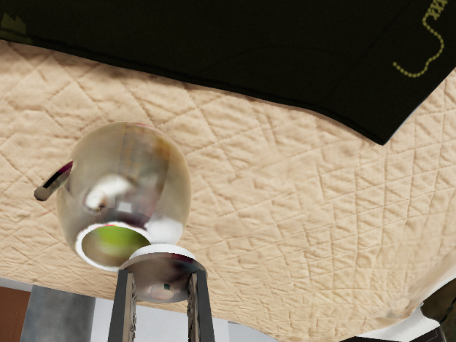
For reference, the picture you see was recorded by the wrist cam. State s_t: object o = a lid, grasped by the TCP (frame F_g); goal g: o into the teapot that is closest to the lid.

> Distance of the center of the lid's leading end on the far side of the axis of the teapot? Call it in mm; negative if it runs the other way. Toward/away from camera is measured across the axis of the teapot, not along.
-5
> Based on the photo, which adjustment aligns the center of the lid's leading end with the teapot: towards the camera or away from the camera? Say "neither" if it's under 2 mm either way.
Away
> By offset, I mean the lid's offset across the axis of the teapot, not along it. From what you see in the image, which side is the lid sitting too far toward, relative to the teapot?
The right
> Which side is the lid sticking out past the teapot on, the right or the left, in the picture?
right
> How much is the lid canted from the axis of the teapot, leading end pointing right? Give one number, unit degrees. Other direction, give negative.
0
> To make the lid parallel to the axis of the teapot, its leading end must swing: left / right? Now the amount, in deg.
0°
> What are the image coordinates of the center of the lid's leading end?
(162, 264)
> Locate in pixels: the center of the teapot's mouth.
(116, 249)
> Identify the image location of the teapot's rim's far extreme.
(117, 269)
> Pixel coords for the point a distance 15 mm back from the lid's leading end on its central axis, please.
(162, 290)
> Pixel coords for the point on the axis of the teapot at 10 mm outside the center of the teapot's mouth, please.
(114, 264)
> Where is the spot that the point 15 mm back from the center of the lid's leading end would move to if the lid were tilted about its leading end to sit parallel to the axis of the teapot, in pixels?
(162, 290)
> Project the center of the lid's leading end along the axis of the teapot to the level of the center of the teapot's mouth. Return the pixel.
(162, 247)
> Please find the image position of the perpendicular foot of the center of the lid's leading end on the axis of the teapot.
(114, 266)
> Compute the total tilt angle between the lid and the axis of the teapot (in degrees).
0°
